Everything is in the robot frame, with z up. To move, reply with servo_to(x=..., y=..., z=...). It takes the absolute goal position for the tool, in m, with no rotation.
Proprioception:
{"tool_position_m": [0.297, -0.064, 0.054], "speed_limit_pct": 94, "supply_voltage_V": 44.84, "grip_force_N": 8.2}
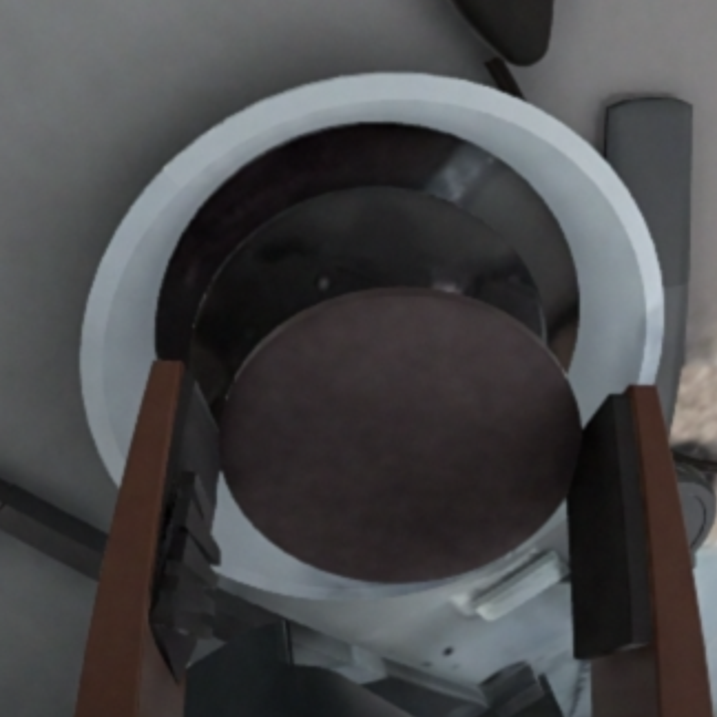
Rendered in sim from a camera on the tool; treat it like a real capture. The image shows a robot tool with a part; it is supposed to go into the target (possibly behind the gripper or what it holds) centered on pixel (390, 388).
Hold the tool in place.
servo_to(x=0.297, y=-0.064, z=0.054)
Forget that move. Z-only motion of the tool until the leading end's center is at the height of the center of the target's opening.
servo_to(x=0.297, y=-0.064, z=0.036)
